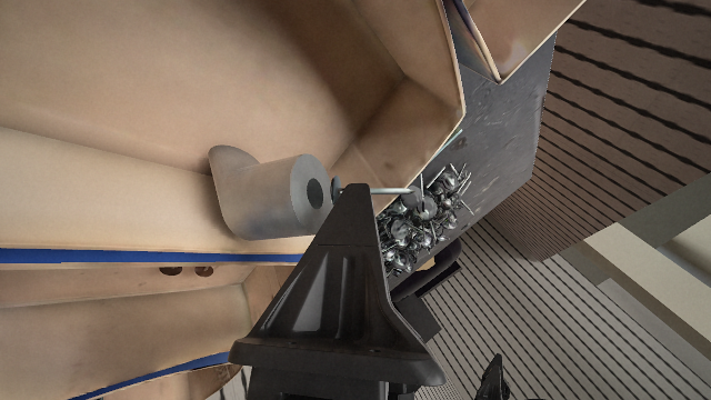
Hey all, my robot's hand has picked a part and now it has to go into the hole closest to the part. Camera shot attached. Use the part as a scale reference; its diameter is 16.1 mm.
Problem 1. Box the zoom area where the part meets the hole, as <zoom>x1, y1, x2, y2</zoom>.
<zoom>260, 50, 470, 260</zoom>
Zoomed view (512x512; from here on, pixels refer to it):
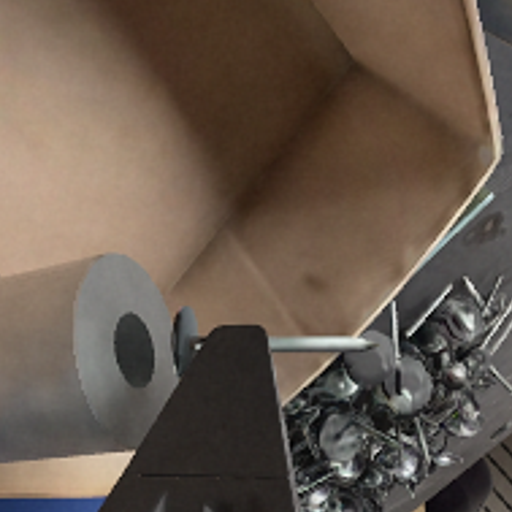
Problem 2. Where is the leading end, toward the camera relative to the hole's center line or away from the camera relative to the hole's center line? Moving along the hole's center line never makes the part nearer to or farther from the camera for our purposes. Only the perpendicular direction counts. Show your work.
Leading end at (179, 344), hole at (135, 350)
Gap along the axis ≈ 12.5 mm
Pushed straight in, it lands at (127, 352)
Its miss has a component of 8.3 px toward the camera
Scale that way ≈ 2.29 px/mm
Offset = 8.3 / 2.29 = 3.6 mm
=> Toward
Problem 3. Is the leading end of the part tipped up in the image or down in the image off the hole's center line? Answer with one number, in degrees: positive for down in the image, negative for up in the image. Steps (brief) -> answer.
Leading end at (179, 344)
30 mm back along its center line: (325, 344)
If it were straight, that would be at (321, 321)
The difference has a component of 23.9 px down in the image
At about 5.15 px/mm, that's 23.9 / 5.15 = 4.6 mm
Its rear end leans asin(4.6 / 30) = 9° that way, so its leading end points up in the image
=> -9
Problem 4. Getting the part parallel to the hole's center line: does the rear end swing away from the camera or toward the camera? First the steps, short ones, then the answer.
If it were straight, the part would be seen about 65° from end-on
It's seen about 73° from end-on
Its rear end leans 73 - 65 = 8° away from the camera, so its leading end points toward the camera
=> Toward
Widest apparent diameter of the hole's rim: 77 px
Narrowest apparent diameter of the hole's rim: 39 px
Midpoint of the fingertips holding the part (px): (236, 333)
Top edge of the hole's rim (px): (129, 311)
